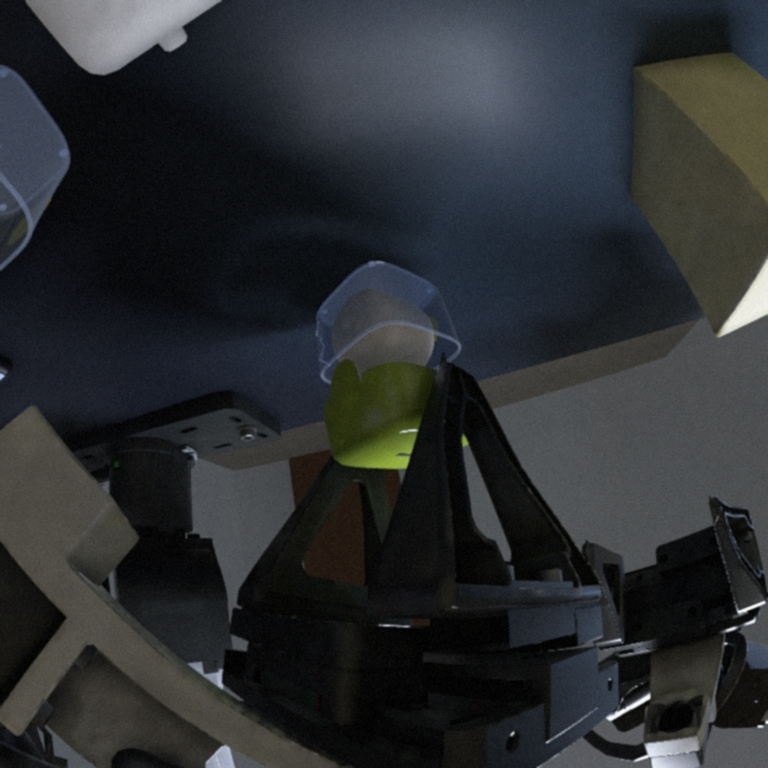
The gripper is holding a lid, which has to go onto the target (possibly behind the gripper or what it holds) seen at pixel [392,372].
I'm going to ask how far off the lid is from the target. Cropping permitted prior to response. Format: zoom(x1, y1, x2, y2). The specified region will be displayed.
zoom(290, 300, 450, 460)
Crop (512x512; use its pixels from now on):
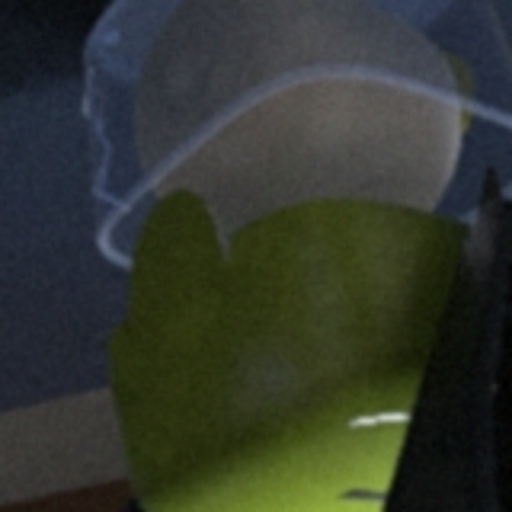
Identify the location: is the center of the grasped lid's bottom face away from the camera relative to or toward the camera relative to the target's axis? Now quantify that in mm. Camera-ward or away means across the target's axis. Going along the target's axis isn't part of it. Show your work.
Leading end at (327, 239), target at (326, 232)
Gap along the axis ≈ 2.8 mm
Pushed straight on, it lands at (322, 218)
Its miss has a component of 14.7 px toward the camera
Scale that way ≈ 3.83 px/mm
Offset = 14.7 / 3.83 = 3.8 mm
=> toward, 3.8 mm
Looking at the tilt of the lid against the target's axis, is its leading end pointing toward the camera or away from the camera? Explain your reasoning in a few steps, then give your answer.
Leading end at (327, 239)
30 mm back along its center line: (376, 489)
If it were straight, that would be at (384, 489)
The difference has a component of 1.9 px toward the camera
At about 2.24 px/mm, that's 1.9 / 2.24 = 0.8 mm
Its back end leans asin(0.8 / 30) = 2° that way, so its leading end points away from the camera
=> away
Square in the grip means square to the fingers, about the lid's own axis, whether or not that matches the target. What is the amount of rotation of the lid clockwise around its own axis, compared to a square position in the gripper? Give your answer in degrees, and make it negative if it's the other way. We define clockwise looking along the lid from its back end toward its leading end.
-1
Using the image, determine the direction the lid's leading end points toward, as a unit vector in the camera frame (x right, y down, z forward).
[-0.16, -0.88, 0.44]
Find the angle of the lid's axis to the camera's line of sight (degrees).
62°
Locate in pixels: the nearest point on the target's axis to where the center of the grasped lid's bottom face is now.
(331, 253)
